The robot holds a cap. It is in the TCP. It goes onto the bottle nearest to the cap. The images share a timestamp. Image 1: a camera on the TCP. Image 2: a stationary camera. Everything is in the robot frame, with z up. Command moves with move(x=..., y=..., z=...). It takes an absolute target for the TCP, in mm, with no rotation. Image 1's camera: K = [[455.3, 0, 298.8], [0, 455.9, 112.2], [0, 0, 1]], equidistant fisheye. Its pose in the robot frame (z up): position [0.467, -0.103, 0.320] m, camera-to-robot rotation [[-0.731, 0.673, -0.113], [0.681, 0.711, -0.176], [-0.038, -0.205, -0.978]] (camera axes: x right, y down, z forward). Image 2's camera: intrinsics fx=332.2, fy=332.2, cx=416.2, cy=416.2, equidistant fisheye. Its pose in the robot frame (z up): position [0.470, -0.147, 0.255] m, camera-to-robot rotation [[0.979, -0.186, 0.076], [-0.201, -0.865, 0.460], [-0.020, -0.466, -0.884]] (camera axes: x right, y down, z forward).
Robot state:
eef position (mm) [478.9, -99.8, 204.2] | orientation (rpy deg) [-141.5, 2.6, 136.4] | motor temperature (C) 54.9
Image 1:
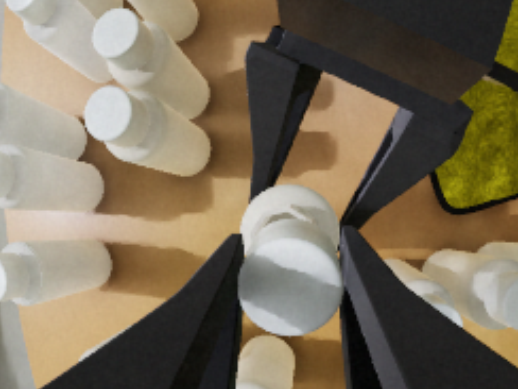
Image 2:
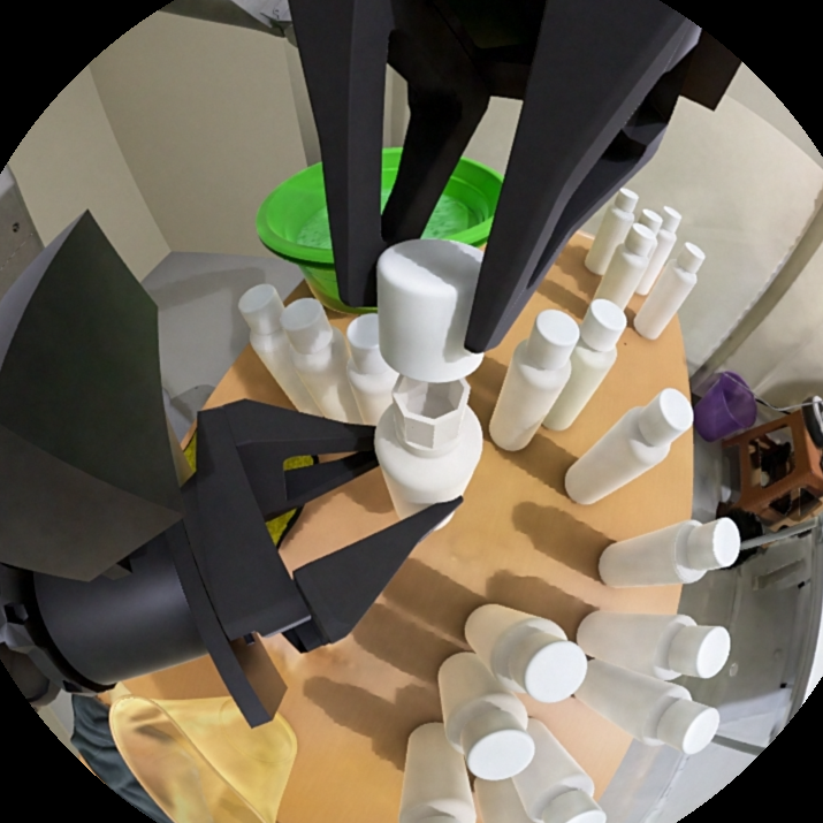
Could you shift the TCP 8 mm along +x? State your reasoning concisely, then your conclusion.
Now at [478.9, -99.8, 204.2]
Move by [8.0, 0.0, 0.0]
x: 478.9 + 8.0 = 486.9
y: -99.8 + 0.0 = -99.8
z: 204.2 + 0.0 = 204.2
Final answer: move(x=486.9, y=-99.8, z=204.2)
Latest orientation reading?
[-141.5, 2.6, 136.4]
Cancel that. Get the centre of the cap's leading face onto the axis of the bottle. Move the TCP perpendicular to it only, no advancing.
move(x=477.4, y=-106.1, z=204.2)
